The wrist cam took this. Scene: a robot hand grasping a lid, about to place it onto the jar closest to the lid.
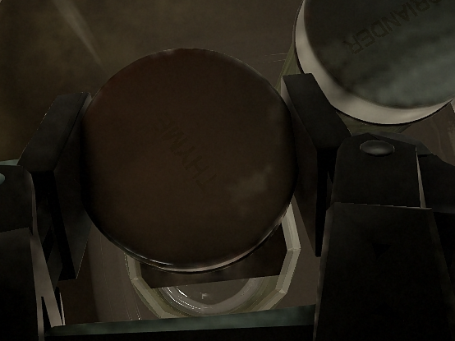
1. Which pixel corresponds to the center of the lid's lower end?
(189, 167)
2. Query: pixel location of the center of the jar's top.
(211, 241)
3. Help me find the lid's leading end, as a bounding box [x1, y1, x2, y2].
[86, 69, 295, 274]
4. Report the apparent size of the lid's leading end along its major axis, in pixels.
209
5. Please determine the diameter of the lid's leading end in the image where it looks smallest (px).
204
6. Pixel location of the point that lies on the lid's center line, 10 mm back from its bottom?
(186, 157)
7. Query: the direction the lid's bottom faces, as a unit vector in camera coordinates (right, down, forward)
[0.05, 0.24, 0.97]
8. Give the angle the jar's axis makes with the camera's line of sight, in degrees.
4
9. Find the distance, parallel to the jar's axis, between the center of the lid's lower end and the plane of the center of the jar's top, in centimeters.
Can't tell exactly when looking along the axis: roughly 0.00 to 0.60 cm. A side view would settle it.
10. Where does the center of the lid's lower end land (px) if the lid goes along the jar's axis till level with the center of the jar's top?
(190, 170)
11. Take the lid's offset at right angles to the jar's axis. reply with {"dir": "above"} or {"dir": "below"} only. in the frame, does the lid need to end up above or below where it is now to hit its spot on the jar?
{"dir": "below"}
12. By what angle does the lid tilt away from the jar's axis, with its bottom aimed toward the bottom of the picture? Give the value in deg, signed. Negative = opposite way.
1
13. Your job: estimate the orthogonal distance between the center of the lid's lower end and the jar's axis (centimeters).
1.61
